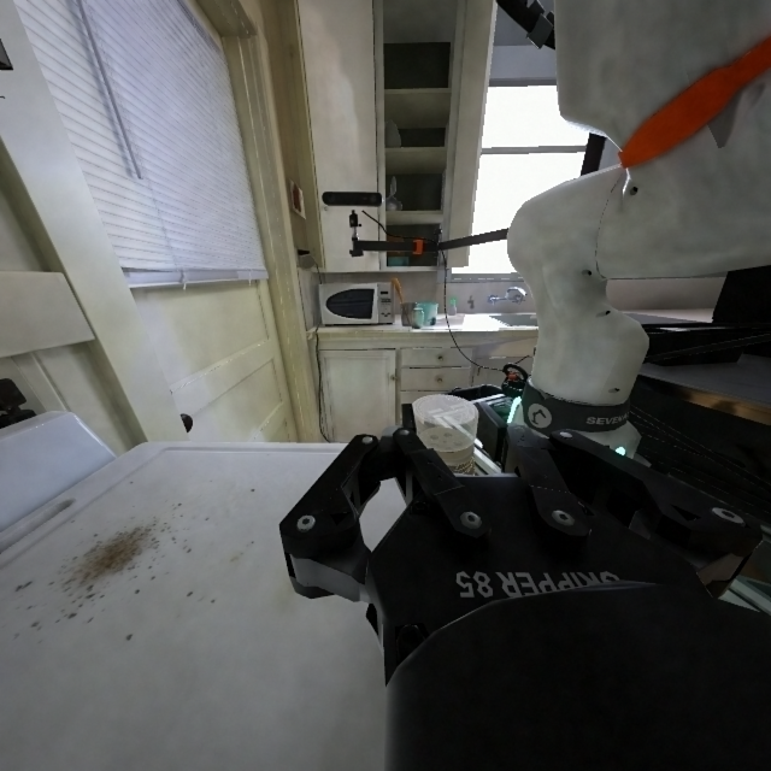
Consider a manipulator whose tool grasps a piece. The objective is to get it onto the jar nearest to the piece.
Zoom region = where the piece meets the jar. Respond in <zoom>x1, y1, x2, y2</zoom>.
<zoom>370, 370, 500, 500</zoom>
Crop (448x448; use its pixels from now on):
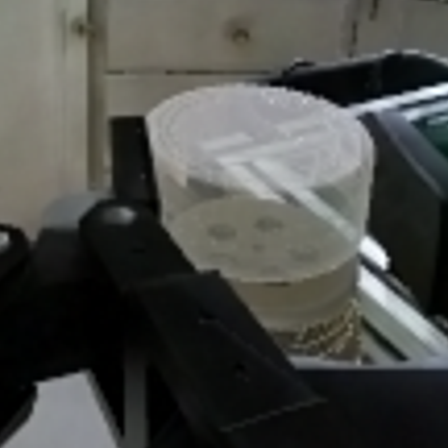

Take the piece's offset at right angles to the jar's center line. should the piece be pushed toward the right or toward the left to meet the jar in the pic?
toward the right

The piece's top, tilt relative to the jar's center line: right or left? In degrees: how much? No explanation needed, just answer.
0°

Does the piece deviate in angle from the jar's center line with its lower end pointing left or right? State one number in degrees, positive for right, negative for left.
0

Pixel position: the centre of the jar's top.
(258, 248)

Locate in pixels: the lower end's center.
(249, 211)

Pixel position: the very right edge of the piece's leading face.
(365, 224)

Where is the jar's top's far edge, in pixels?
(261, 195)

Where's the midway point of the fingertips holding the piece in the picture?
(247, 151)

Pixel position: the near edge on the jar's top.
(254, 312)

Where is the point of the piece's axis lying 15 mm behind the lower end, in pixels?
(253, 145)

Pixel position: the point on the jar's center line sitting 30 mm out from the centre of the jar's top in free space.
(268, 116)

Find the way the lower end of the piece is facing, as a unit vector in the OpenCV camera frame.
[0.04, 0.92, 0.39]

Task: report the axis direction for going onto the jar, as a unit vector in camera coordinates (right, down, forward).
[0.03, 0.92, 0.39]

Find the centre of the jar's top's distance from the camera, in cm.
18.0 cm

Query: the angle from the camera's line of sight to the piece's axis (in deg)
56°

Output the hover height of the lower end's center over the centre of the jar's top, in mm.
8.6 mm

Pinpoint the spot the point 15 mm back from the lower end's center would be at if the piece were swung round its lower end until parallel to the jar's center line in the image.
(253, 145)

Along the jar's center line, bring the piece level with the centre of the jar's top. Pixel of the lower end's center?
(246, 247)

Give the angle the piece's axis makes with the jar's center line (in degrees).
0°
